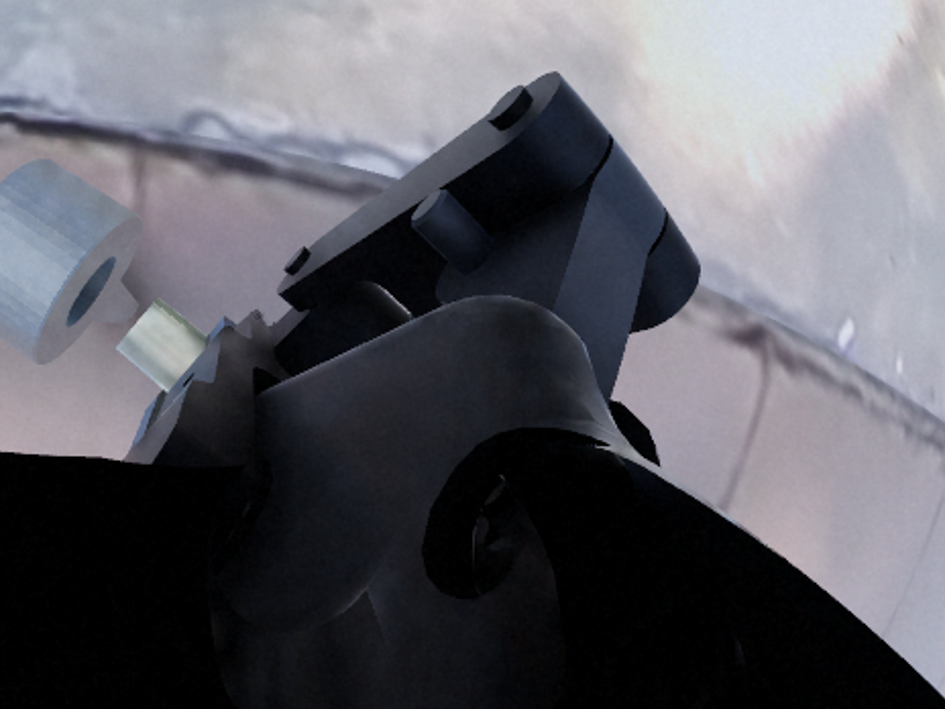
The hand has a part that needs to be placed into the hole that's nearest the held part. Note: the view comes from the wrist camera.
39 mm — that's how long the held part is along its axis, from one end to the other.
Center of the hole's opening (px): [91, 292]
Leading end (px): [137, 322]
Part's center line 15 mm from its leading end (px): [184, 362]
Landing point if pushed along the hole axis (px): [90, 290]
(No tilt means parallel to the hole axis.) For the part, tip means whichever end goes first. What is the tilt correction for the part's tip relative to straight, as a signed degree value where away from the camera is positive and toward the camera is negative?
+8°
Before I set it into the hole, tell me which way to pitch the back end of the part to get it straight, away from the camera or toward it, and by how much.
Toward the camera by 8°
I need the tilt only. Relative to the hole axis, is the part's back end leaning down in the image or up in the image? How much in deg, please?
Down, 5°
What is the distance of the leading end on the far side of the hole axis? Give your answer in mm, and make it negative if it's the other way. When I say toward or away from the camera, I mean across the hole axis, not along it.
-1.8
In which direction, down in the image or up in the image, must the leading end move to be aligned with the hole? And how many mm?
Down, 0.3 mm
